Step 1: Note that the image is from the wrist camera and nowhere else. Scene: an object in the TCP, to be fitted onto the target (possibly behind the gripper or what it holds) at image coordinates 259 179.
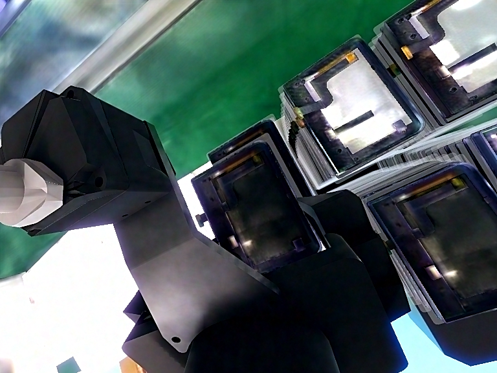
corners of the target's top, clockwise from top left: (206, 154), (270, 115), (321, 209), (248, 242)
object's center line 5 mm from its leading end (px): (251, 212)
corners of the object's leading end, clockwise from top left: (188, 178), (267, 131), (332, 253), (238, 290)
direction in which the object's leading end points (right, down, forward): [0.24, 0.03, 0.97]
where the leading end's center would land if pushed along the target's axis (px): (257, 209)
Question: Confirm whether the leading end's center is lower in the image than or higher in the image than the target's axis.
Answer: lower
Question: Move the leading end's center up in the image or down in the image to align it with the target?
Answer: up
